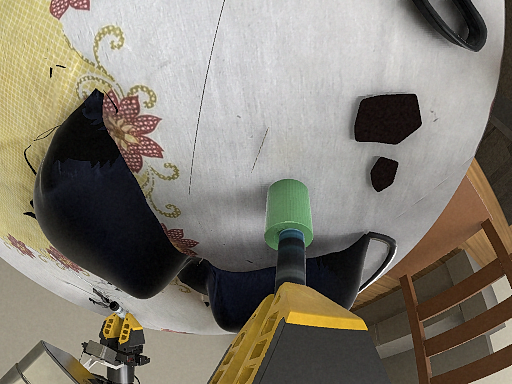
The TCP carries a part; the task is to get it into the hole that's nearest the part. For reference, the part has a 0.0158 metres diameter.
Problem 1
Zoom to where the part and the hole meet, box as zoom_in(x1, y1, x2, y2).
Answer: zoom_in(260, 190, 360, 290)
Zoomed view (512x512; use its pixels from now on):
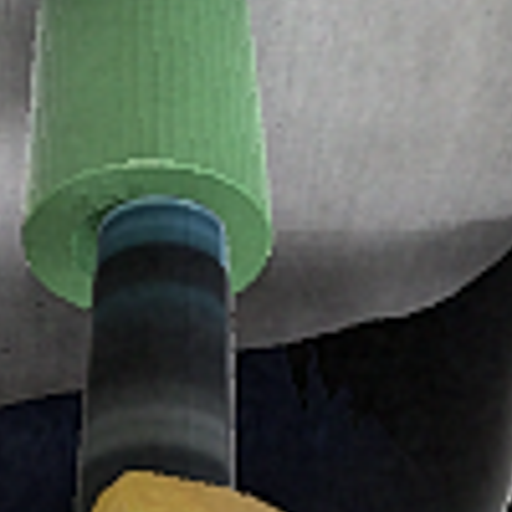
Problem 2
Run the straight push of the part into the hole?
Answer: No. Move the part 2 mm left and 5 mm away from the camera. Then push it straight in.
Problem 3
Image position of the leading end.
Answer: (162, 236)
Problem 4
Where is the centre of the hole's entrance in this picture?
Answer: (147, 247)
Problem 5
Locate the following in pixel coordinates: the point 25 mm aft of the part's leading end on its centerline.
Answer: (158, 425)
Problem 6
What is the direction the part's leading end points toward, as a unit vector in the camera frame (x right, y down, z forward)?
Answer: [0.10, -0.67, 0.73]
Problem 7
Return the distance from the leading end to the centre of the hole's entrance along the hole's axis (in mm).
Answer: 2 mm
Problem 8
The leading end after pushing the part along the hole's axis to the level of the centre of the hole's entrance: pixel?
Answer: (161, 221)
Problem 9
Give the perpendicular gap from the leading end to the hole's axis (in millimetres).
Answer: 5 mm
